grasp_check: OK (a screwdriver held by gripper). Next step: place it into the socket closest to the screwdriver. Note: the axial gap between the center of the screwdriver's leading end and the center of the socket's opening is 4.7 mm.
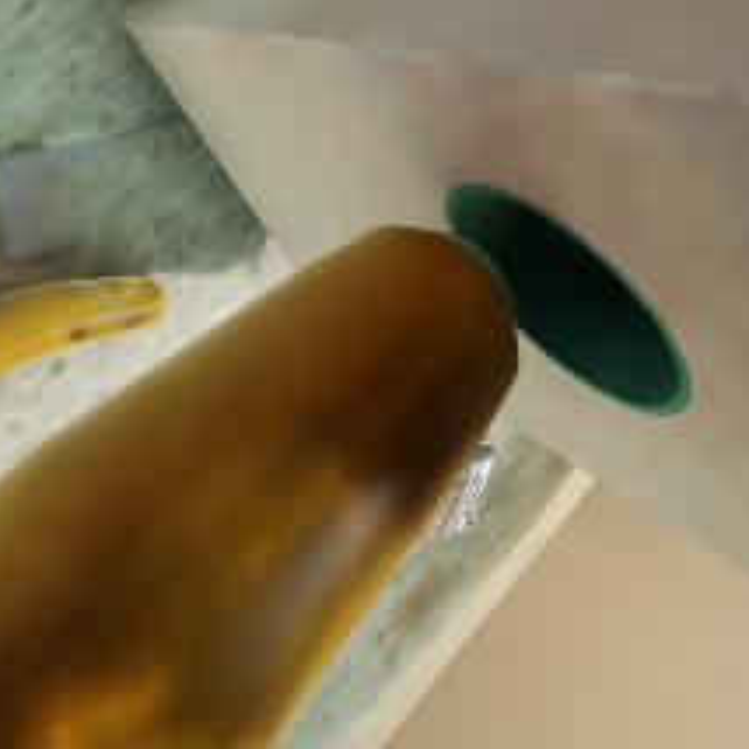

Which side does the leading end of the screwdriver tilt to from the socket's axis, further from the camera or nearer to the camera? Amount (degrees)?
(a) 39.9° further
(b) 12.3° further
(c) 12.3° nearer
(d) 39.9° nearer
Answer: b
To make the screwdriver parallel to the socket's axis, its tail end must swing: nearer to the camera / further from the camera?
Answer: further
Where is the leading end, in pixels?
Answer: x=467, y=277
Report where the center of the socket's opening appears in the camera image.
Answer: x=556, y=300
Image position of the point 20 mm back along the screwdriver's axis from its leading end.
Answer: x=318, y=424
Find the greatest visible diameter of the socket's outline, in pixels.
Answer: 294 px
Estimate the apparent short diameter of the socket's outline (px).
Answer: 105 px
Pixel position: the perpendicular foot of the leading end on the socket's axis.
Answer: x=524, y=335
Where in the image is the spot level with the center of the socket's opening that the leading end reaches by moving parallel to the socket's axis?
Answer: x=500, y=244
